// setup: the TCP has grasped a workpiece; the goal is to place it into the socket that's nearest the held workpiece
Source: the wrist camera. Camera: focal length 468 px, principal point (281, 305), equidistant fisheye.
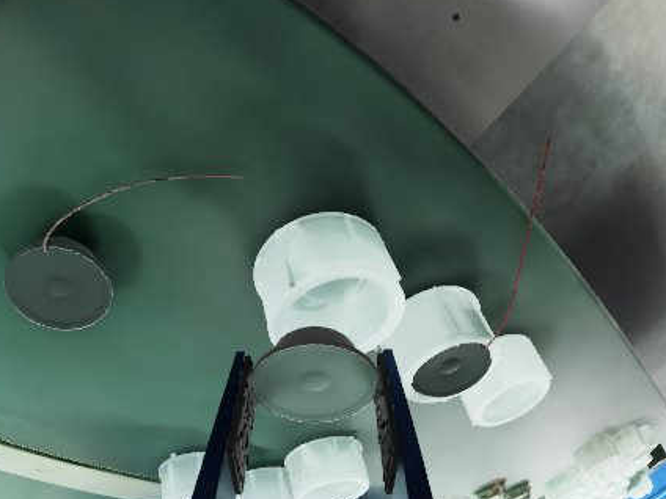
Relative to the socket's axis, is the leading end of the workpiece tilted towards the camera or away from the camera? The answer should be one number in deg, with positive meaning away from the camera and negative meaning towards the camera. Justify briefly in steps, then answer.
Leading end at (314, 351)
10 mm back along its center line: (314, 369)
If it were straight, that would be at (319, 369)
The difference has a component of 1.4 px towards the camera
At about 1.4 px/mm, that's 1.4 / 1.4 = 1.0 mm
Its tail end leans asin(1.0 / 10) = 6° that way, so its leading end points away from the camera
Answer: 6
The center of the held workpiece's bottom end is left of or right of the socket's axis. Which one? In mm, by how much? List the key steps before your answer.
Leading end at (314, 351), socket at (338, 321)
Gap along the axis ≈ 12.0 mm
Pushed straight in, it lands at (309, 330)
Its miss has a component of 31.2 px left
Scale that way ≈ 2.26 px/mm
Offset = 31.2 / 2.26 = 13.8 mm
Answer: 13.8 mm left
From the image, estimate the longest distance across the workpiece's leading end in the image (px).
77
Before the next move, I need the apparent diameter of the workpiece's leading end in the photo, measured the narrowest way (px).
52
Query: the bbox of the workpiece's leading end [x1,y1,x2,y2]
[275, 323, 353, 375]
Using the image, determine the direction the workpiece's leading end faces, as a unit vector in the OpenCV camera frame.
[0.05, -0.68, 0.74]
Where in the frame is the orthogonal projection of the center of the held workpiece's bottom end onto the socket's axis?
(345, 341)
